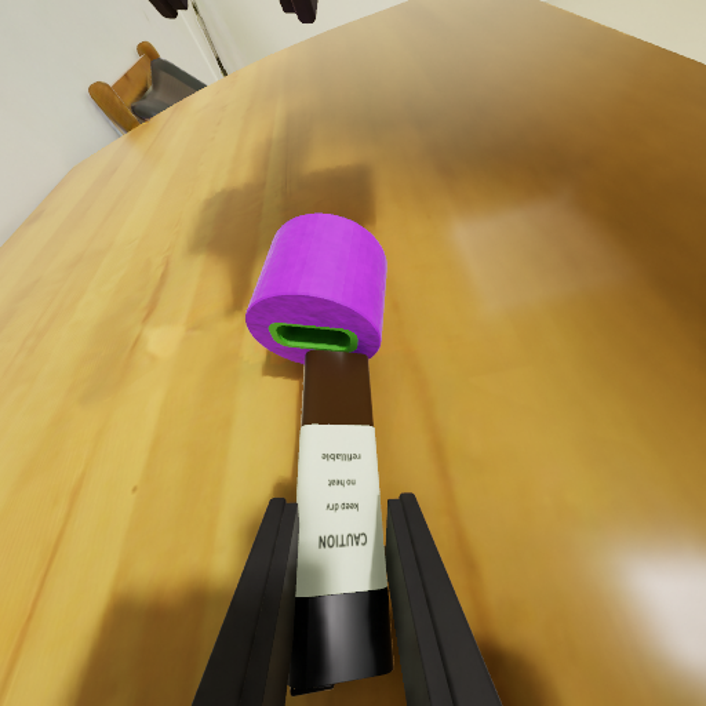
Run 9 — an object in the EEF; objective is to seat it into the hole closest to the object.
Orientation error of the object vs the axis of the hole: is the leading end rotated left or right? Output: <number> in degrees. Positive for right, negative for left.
-8

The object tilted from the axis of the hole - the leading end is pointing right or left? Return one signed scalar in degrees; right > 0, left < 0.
-8

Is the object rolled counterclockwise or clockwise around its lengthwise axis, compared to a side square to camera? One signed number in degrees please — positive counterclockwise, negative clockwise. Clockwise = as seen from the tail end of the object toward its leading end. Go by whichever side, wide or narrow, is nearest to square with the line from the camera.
-11

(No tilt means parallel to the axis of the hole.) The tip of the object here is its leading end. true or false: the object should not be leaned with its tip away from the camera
true

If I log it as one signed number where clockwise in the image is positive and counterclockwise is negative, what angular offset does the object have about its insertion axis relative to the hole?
13°

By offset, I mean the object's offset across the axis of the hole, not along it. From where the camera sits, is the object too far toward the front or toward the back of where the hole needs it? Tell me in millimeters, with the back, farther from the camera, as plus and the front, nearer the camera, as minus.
+5.6 mm

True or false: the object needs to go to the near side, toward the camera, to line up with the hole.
True

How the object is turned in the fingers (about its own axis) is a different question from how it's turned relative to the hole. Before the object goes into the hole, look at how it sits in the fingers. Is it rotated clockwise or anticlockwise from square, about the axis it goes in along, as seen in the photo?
It's rotated clockwise from square.

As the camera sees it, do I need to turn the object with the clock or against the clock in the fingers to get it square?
against

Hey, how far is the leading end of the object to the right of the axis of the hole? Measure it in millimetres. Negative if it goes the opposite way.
9.7

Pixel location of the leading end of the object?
[336, 358]

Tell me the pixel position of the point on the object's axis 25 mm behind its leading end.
[337, 423]

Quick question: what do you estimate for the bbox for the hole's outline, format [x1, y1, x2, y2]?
[276, 325, 350, 350]

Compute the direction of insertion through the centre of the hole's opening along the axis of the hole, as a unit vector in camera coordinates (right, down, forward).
[0.11, -0.87, 0.47]

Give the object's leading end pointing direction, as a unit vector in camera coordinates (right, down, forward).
[-0.04, -0.86, 0.51]

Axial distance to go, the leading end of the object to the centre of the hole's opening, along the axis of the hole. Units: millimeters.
3.7 mm

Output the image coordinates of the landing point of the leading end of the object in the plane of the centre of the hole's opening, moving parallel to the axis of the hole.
[338, 350]

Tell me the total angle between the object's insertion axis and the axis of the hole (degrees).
9

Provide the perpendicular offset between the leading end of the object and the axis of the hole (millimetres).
11.2
